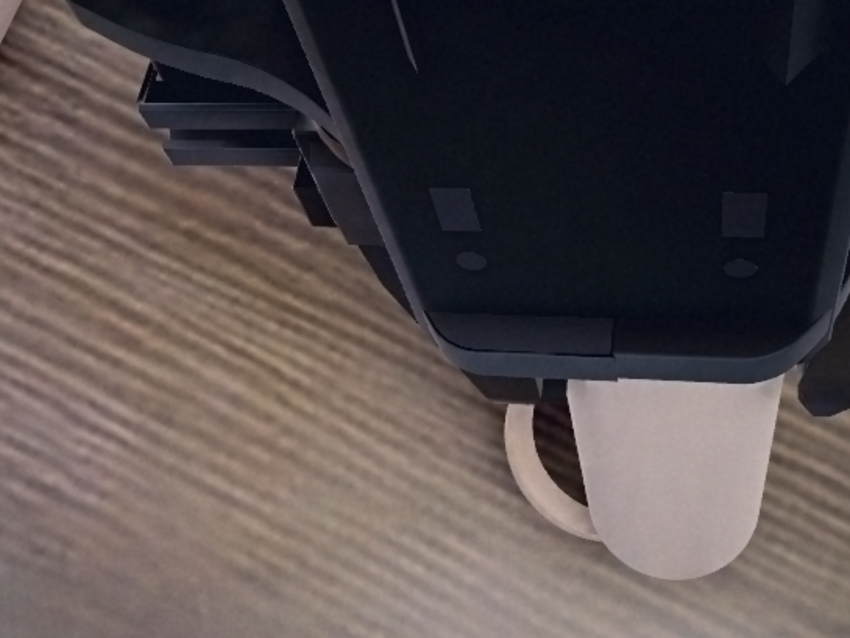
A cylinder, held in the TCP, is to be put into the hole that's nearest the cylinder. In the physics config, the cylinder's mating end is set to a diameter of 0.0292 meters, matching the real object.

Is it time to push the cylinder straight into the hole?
Not yet. Tilt the cylinder's rear end 9° to the right and 16° toward the bottom of the picture, pivoting on its leading end. Move the cylinder 8 mm to the left and 13 mm toward the top of the picture. Then guide it straight in.
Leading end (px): (672, 496)
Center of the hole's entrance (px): (619, 425)
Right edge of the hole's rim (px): (708, 425)
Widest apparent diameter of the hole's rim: 179 px
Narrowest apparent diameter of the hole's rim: 171 px
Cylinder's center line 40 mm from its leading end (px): (671, 402)
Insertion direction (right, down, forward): [0.01, 0.25, 0.97]
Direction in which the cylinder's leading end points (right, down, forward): [0.17, 0.51, 0.85]
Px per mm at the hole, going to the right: 5.5
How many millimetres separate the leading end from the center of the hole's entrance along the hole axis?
Can't tell exactly from nearly end-on: probably 0 to 16 mm. A side view would settle it.
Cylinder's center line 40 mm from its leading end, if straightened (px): (721, 479)
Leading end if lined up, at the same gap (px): (623, 421)
